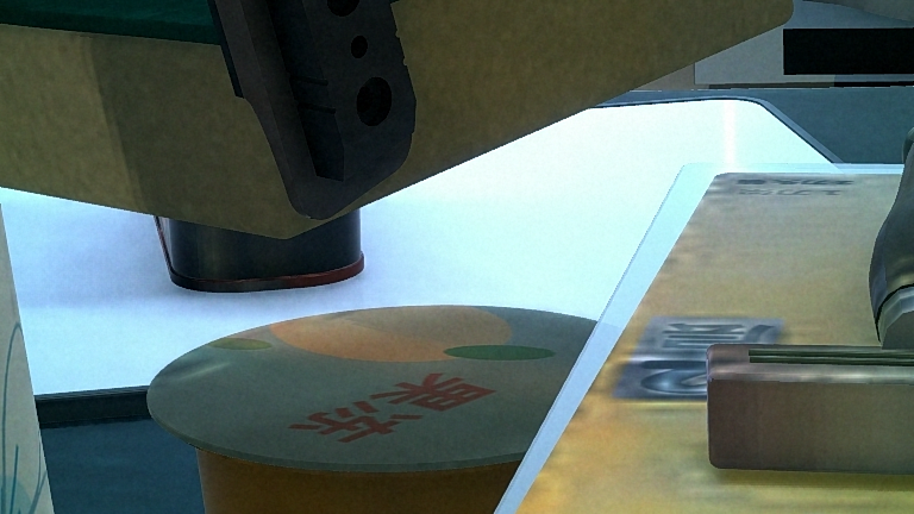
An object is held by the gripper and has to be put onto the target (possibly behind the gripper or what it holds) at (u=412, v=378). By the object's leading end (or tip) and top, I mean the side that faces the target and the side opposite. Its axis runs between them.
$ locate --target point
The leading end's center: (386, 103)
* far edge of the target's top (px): (408, 304)
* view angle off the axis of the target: 73°
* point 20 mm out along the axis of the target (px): (406, 253)

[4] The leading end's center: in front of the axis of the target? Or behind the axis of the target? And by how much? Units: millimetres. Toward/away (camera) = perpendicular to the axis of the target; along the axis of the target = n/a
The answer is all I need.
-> 1.1 mm in front

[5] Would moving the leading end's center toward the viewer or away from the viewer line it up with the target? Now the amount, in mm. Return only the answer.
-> 1.1 mm away
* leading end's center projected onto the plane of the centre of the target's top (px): (399, 381)
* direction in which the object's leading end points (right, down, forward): [0.13, 0.94, 0.31]

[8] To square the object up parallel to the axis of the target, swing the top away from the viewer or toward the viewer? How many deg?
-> 3° away

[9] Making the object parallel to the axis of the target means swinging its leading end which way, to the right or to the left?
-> left

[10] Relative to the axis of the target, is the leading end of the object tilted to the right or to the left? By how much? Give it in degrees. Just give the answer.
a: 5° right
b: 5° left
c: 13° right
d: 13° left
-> a
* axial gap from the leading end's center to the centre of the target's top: 43.9 mm
